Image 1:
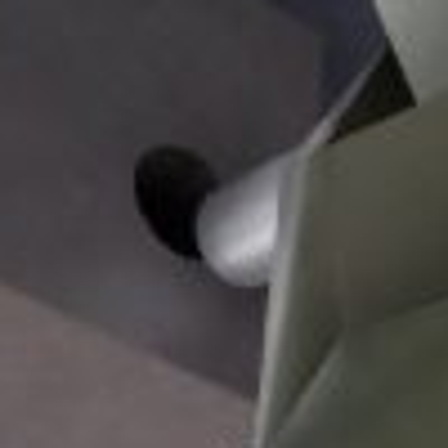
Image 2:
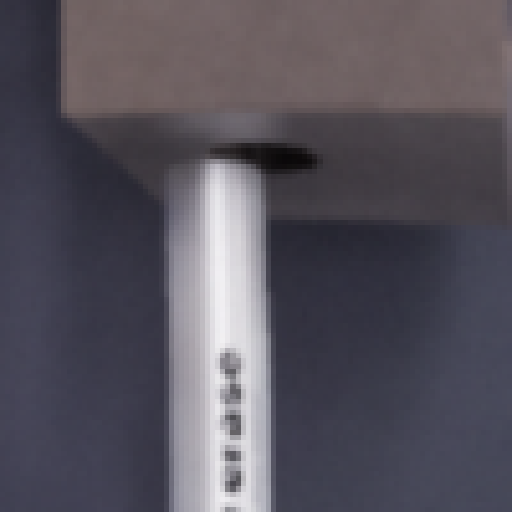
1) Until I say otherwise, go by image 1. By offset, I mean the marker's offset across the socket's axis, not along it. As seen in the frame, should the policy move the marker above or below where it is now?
Above

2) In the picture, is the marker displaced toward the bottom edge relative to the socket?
Yes

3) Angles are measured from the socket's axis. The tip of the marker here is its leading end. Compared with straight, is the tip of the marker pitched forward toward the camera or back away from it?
The tip is pitched back away from the camera.
